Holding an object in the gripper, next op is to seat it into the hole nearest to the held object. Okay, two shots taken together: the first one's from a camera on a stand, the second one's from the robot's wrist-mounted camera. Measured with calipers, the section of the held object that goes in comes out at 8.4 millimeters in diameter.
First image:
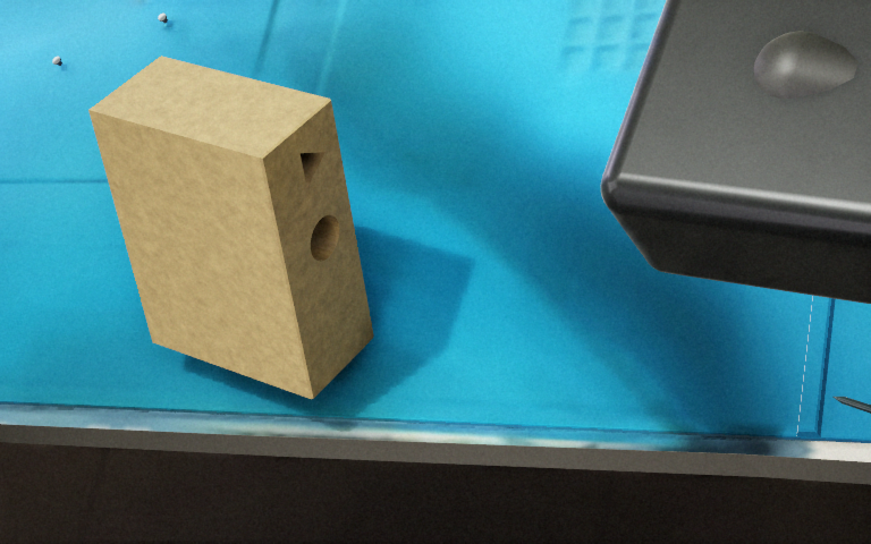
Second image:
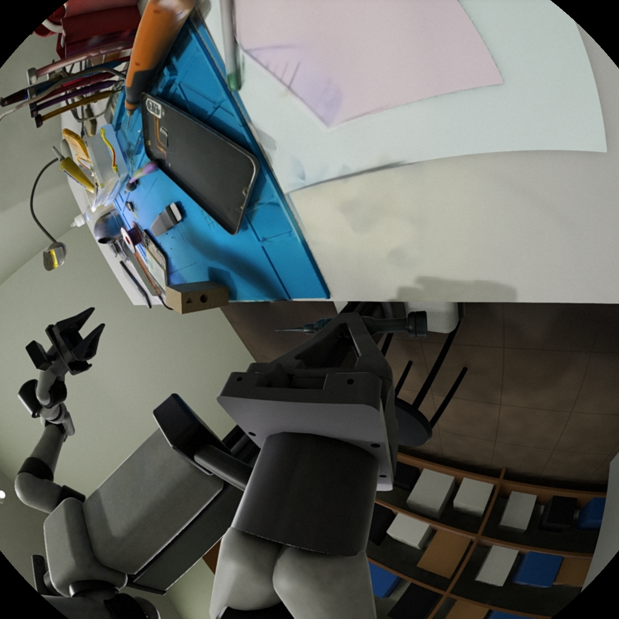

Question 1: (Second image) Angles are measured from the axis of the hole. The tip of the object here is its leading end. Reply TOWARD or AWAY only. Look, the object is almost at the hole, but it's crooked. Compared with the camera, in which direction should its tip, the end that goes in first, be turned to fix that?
AWAY
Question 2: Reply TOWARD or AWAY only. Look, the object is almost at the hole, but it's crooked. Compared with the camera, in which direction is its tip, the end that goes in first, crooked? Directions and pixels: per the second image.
TOWARD
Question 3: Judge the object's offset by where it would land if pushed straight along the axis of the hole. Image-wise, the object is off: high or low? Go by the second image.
Low
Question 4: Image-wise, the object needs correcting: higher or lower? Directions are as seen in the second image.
Higher
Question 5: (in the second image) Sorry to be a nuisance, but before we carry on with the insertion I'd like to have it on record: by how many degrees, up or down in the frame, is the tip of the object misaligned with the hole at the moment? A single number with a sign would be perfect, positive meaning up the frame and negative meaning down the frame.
-19.9°
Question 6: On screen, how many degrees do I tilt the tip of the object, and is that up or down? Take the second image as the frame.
19.9°, up
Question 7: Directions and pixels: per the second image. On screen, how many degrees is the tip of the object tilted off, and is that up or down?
19.9°, down
